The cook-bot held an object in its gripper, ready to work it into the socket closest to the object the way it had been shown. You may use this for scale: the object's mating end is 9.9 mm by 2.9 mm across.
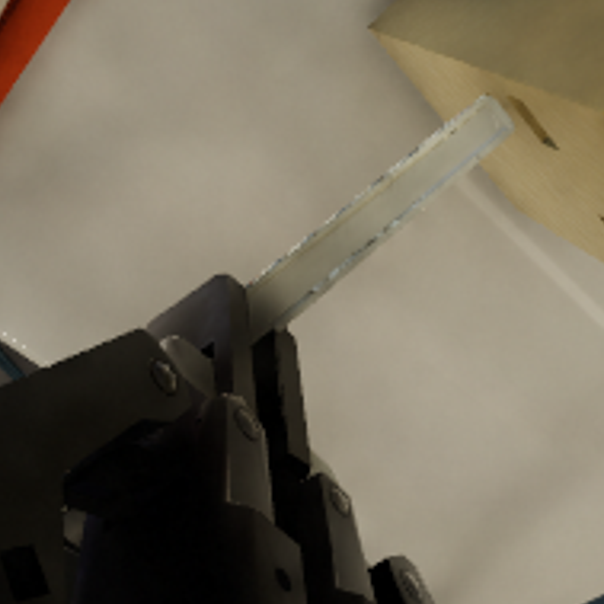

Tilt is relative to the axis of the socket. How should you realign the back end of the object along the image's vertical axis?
Tilt it down
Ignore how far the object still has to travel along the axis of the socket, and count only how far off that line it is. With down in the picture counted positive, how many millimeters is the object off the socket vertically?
-5.8 mm
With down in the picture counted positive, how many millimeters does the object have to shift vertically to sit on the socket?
5.8 mm
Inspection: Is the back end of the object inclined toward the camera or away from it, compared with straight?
The back end is inclined 10° away from the camera.
